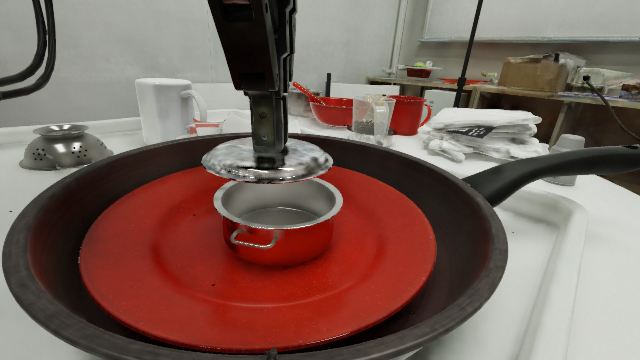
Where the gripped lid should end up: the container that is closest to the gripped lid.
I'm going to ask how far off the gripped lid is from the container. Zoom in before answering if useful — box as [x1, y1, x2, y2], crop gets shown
[150, 80, 390, 320]
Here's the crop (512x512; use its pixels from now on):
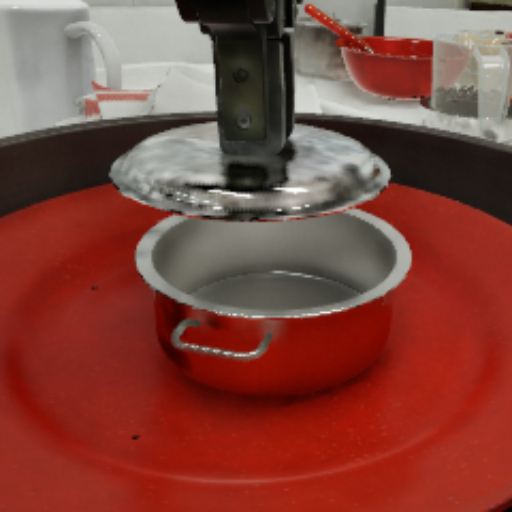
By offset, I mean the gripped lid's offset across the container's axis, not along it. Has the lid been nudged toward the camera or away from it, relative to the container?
Away from it
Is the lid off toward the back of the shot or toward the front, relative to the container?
Toward the back
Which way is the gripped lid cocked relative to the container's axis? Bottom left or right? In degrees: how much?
0 degrees
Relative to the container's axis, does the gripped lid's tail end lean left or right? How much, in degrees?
0 degrees
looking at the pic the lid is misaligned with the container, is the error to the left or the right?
to the left
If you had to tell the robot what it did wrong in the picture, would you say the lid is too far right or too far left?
I'd say it's too far left.
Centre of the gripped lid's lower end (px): (255, 168)
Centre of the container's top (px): (277, 245)
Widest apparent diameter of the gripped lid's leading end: 280 px
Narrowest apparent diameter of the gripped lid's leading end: 89 px
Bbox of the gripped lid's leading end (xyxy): [110, 132, 389, 222]
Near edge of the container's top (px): (279, 317)
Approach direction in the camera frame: [-0.06, 0.92, 0.38]
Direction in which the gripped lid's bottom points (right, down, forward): [-0.06, 0.92, 0.38]
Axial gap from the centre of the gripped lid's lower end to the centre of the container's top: 28.8 mm
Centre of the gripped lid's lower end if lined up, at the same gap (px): (278, 172)
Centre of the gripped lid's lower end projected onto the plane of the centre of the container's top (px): (255, 241)
